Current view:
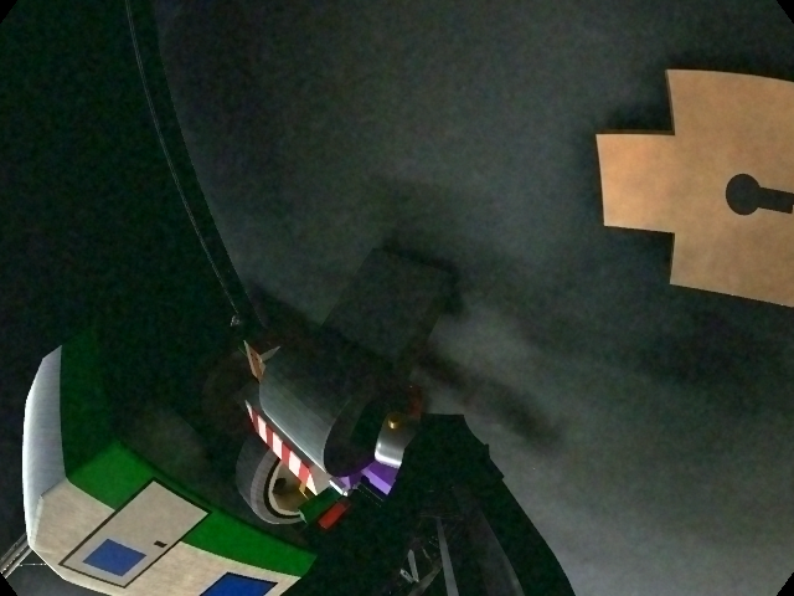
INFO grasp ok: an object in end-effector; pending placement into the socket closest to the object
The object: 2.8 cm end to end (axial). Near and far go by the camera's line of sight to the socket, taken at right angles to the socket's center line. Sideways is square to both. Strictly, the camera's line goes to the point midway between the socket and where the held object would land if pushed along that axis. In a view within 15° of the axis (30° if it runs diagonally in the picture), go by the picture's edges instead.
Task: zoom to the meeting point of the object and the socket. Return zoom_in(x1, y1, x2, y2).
zoom_in(320, 360, 450, 490)
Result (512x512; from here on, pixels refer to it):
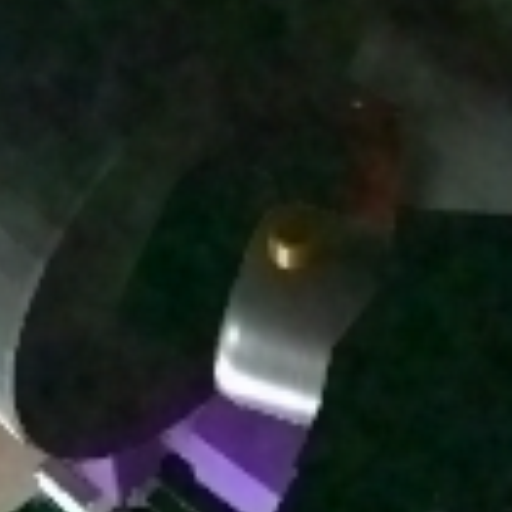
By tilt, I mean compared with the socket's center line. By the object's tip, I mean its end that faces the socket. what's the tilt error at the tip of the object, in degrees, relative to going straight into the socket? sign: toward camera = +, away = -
+13.1°
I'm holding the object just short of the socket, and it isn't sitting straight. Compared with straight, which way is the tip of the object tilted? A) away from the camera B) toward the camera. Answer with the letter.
B
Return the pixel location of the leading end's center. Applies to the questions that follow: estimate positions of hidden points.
(249, 297)
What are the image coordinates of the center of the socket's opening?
(201, 267)
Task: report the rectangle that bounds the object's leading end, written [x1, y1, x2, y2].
[211, 198, 283, 394]
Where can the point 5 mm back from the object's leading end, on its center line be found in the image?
(301, 312)
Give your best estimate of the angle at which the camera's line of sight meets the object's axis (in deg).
79.4
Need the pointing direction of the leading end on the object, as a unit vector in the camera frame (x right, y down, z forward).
[-0.95, -0.20, 0.25]
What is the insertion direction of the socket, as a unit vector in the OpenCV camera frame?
[-0.76, -0.33, 0.56]
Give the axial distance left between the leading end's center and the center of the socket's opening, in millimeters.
5.7
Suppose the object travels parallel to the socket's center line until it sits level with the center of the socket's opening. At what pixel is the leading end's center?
(203, 264)
